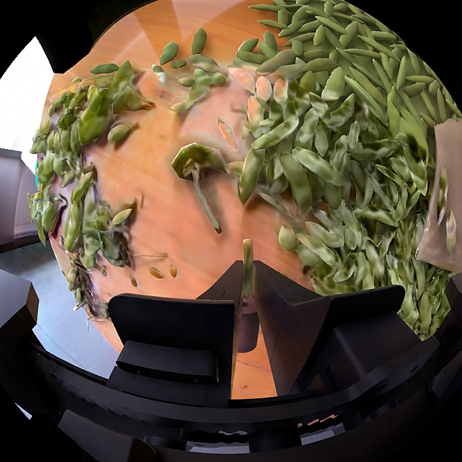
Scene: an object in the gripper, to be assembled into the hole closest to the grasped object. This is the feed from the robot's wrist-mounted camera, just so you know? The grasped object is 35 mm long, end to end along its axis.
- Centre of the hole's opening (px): [244, 304]
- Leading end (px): [245, 296]
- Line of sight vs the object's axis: 61°
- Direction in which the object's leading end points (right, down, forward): [-0.02, 0.99, 0.16]
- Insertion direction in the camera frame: [-0.03, 0.99, 0.15]
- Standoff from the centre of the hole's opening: 8 mm
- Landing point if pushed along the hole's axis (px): [244, 308]
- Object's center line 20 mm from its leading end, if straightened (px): [247, 265]
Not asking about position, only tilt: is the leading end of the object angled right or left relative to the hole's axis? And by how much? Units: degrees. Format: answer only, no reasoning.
1° right
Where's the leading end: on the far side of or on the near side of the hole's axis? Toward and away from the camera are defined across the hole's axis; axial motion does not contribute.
Near side
